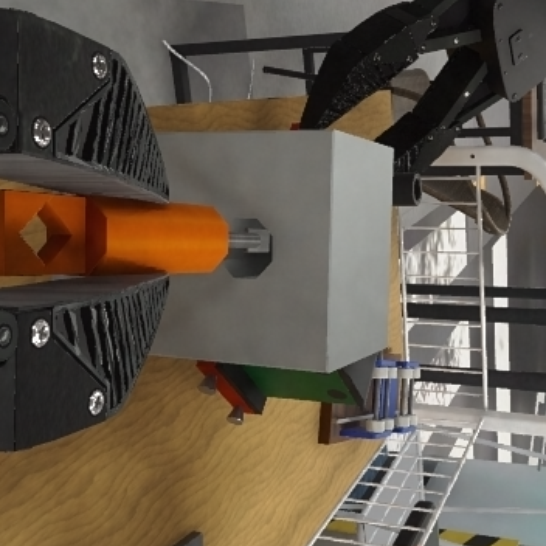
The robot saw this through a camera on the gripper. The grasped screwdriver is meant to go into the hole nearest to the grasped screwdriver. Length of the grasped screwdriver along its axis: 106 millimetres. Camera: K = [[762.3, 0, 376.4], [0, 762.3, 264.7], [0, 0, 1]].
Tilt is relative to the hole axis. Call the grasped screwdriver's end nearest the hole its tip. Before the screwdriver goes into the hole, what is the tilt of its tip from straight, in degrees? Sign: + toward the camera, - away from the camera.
+4°
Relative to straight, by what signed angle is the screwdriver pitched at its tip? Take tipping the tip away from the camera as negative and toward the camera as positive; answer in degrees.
+4°
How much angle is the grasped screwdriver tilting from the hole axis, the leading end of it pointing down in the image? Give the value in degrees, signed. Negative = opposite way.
2
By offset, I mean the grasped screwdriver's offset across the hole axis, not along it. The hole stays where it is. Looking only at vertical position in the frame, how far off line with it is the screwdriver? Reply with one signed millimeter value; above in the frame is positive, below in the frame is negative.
+2.2 mm
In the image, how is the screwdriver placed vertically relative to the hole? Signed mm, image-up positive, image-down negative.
+2.2 mm
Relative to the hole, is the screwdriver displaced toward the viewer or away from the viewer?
Toward the viewer
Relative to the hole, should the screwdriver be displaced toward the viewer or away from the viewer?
Away from the viewer
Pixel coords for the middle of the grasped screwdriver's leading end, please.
(267, 240)
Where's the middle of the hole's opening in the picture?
(245, 248)
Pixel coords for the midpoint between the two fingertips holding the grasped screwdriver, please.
(151, 237)
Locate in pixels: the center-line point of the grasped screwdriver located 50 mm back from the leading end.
(170, 238)
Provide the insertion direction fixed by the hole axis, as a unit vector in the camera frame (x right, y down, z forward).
[0.34, -0.04, 0.94]
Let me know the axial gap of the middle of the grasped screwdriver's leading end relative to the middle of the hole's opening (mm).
5.2 mm
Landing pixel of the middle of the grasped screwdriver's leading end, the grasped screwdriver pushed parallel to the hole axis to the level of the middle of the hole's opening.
(275, 240)
